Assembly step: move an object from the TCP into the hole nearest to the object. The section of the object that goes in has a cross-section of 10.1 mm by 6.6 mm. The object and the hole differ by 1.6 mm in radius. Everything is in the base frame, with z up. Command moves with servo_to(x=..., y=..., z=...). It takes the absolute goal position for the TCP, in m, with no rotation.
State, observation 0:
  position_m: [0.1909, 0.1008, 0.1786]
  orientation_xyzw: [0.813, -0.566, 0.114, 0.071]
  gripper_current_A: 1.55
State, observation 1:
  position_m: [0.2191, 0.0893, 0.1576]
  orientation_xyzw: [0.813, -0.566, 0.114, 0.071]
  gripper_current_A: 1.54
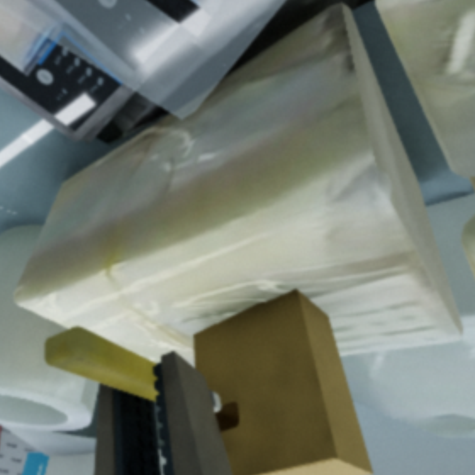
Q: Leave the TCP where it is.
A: servo_to(x=0.2191, y=0.0893, z=0.1576)

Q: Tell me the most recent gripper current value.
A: 1.54 A

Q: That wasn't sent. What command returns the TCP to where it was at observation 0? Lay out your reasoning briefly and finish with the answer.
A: Now at [0.2191, 0.0893, 0.1576]
Move by [-0.0282, 0.0115, 0.0210]
x: 0.2191 - 0.0282 = 0.1909
y: 0.0893 + 0.0115 = 0.1008
z: 0.1576 + 0.0210 = 0.1786
Final answer: servo_to(x=0.1909, y=0.1008, z=0.1786)
